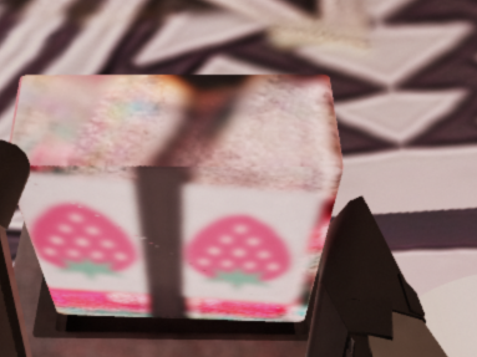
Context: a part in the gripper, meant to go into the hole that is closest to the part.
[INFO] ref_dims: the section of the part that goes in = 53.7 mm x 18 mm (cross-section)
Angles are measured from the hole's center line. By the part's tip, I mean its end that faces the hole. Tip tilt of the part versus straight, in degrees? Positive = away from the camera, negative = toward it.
+15.0°

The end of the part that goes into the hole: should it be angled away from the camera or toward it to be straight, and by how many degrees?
Toward the camera, 15.0°

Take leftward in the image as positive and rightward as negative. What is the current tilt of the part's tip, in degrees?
2.4°
